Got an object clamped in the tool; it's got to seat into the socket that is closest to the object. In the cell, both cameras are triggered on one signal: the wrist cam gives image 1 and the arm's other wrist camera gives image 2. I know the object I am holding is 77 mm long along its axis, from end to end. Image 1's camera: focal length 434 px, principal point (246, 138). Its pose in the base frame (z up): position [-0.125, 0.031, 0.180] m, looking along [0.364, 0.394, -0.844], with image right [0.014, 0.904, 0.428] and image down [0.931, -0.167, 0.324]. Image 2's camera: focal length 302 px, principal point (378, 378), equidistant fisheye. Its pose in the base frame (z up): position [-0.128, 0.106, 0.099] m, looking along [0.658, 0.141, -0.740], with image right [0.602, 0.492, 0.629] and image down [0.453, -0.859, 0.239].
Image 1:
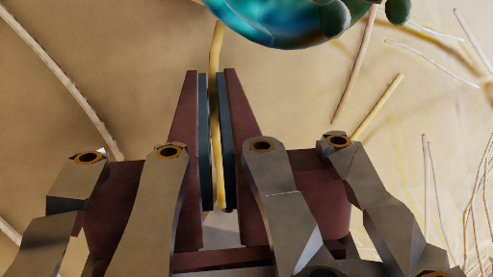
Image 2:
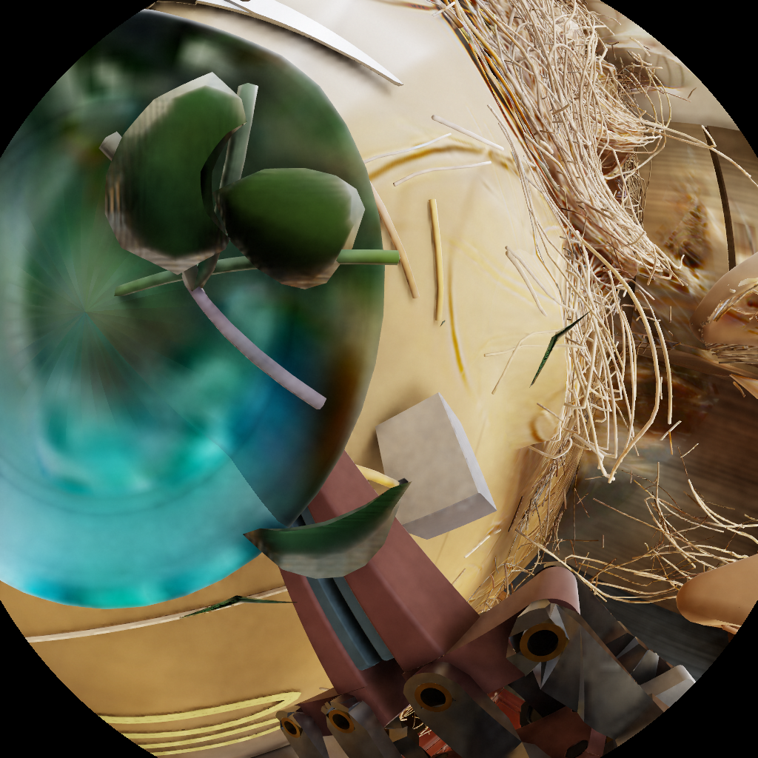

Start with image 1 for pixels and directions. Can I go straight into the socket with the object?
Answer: No. Swing the object's tail end 8° to the right, pivoting on its leading end. Shift the object 0.25 cm to the right and 0.14 cm nearer to the camera. Then slide it straight in.
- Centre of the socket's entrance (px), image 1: (227, 210)
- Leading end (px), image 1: (221, 207)
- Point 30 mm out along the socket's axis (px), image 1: (234, 143)
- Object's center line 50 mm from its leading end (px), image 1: (216, 92)
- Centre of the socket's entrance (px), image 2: (402, 484)
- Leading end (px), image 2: (395, 484)
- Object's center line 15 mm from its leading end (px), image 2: (371, 475)
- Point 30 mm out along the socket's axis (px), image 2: (358, 454)
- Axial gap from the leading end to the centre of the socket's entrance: 0.04 cm
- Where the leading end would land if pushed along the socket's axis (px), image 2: (396, 485)
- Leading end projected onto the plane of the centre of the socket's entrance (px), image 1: (221, 208)
